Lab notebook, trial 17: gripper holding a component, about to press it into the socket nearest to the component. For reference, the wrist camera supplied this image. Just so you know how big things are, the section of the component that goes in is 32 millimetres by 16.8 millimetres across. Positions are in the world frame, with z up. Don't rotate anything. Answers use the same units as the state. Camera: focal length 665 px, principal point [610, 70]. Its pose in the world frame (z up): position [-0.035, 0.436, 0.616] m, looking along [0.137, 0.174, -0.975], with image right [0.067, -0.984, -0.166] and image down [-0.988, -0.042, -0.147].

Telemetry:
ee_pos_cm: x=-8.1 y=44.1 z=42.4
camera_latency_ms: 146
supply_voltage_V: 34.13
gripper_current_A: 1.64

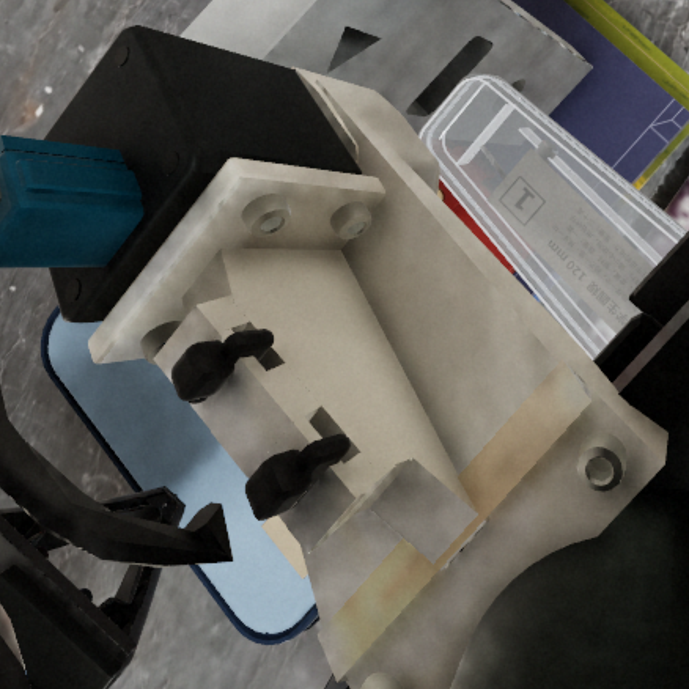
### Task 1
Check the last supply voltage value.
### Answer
34.13 V
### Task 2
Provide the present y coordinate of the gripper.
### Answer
44.1 cm
